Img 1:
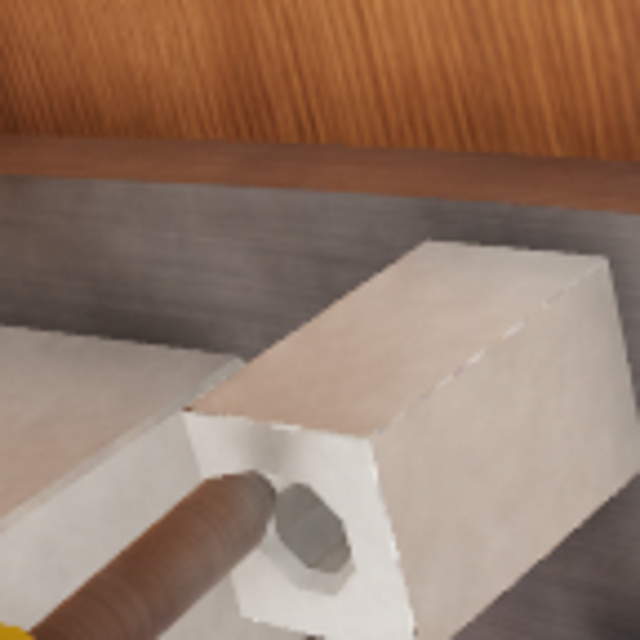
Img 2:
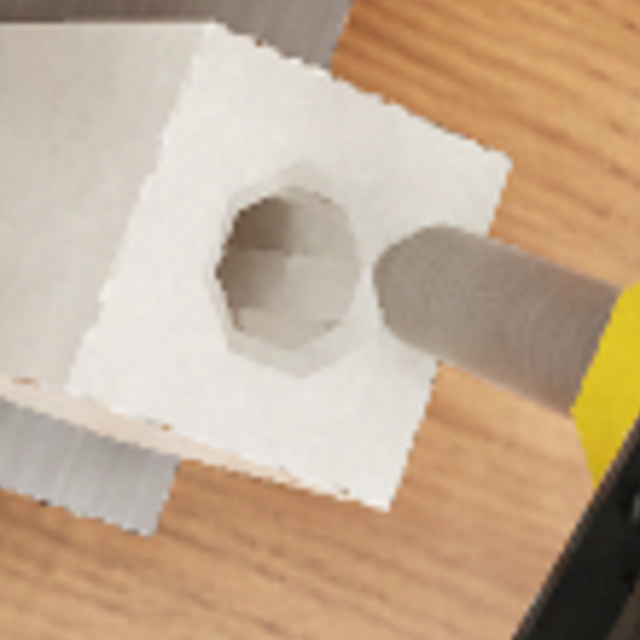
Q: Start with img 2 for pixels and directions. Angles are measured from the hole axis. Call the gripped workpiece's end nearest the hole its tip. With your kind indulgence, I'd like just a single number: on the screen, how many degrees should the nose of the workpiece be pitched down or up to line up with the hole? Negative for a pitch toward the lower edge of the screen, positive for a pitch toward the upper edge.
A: -7°
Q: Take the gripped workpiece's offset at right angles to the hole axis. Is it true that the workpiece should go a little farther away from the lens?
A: No
